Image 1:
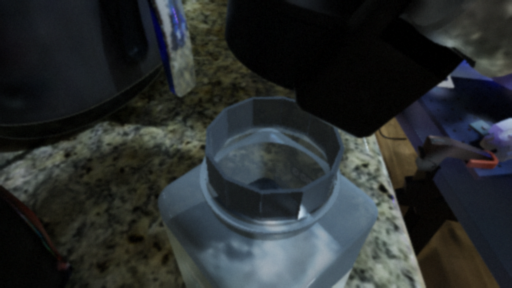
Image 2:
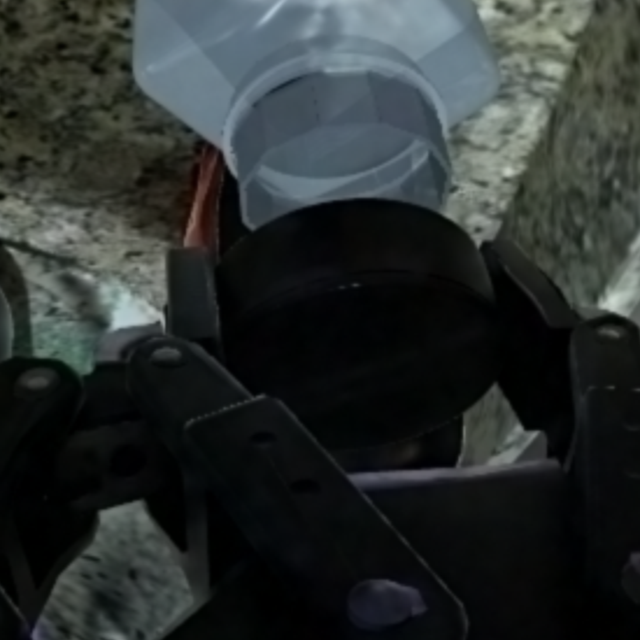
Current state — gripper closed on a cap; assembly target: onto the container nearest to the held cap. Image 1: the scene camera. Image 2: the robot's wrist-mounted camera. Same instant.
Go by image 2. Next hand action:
Swing the cap's back end 6 deg to the far side, pivoting on its leading end. Move the cap 3 mm right and 13 mm to the far side. Then slide it straight on.
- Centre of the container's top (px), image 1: [273, 138]
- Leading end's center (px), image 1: [319, 42]
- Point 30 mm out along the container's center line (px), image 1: [278, 64]
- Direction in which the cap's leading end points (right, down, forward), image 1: [-0.12, 0.69, 0.71]
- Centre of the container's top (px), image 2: [346, 197]
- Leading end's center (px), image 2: [347, 297]
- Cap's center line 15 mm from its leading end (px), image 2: [358, 362]
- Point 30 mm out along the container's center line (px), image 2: [364, 310]
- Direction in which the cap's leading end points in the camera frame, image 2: [-0.04, -0.78, 0.62]
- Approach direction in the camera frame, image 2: [-0.04, -0.84, 0.54]
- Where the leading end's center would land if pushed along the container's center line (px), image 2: [327, 163]
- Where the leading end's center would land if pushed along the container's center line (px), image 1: [305, 128]
